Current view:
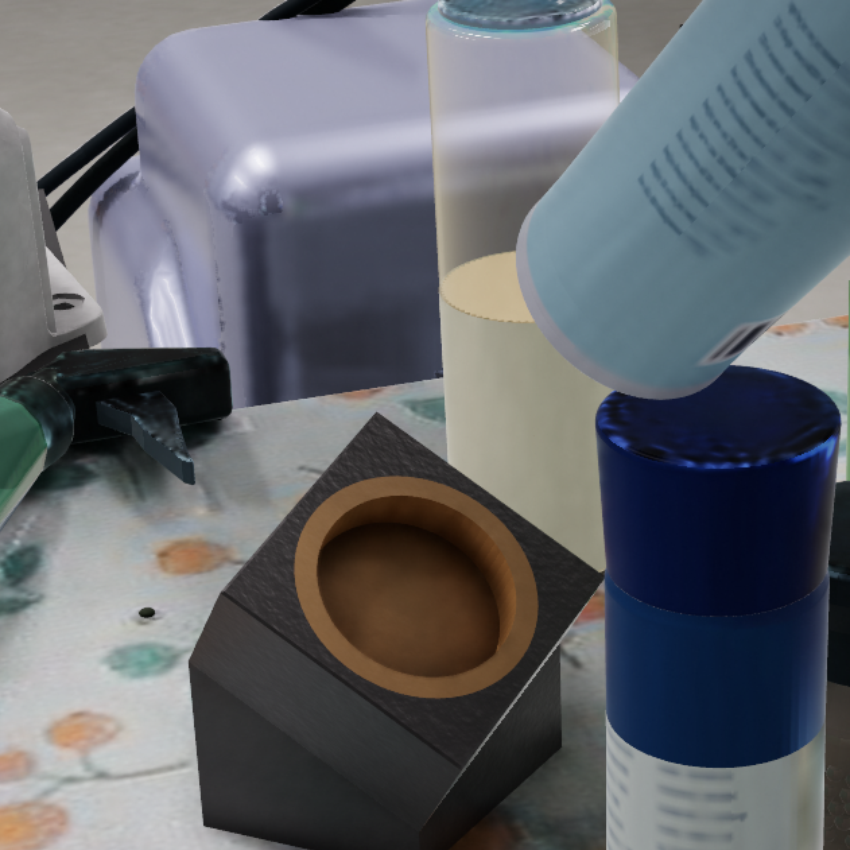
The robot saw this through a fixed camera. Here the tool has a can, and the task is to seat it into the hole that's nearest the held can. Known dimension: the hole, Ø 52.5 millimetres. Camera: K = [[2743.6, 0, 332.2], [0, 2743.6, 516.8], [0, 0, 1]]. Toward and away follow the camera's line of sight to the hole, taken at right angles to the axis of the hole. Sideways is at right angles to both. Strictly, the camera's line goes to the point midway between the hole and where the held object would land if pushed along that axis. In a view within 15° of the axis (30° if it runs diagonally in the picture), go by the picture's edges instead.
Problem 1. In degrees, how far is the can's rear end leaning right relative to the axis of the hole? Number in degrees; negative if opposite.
8
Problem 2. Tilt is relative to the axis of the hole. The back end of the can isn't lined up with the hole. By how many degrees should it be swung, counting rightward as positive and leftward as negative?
-8°
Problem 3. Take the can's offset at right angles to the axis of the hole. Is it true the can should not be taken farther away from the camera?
No
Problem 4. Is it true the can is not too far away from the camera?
Yes
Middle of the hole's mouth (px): (417, 584)
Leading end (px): (627, 289)
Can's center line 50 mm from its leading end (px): (755, 154)
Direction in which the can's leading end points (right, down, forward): [-0.39, 0.44, 0.81]
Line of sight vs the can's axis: 44°
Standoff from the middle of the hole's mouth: 155 mm
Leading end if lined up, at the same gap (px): (632, 217)
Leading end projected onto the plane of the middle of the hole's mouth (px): (410, 649)
